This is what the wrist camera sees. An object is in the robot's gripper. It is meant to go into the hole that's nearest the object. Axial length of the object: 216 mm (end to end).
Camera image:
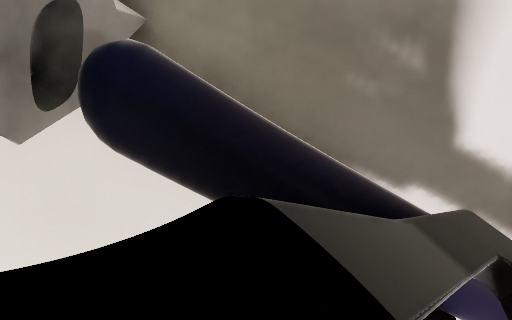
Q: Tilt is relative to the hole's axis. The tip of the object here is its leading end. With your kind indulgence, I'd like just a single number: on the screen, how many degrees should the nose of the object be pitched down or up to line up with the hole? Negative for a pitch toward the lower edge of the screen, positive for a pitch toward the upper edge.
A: +4°
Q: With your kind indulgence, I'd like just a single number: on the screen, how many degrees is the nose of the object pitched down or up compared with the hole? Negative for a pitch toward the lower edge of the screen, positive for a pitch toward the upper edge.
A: -4°
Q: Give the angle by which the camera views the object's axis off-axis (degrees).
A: 58°
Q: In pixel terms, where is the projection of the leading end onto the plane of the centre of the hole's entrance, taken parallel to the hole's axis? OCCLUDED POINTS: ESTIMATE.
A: [58, 61]
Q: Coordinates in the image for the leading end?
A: [88, 80]
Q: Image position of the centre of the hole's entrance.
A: [58, 60]
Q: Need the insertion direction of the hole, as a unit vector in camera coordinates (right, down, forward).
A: [-0.84, -0.53, -0.05]
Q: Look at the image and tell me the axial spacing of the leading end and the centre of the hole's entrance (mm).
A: 7.1 mm
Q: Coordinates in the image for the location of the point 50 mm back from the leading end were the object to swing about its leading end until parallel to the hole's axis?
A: [289, 205]
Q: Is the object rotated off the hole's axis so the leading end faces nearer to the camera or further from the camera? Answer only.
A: further
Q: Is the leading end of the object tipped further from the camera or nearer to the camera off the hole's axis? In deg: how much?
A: further, 5°
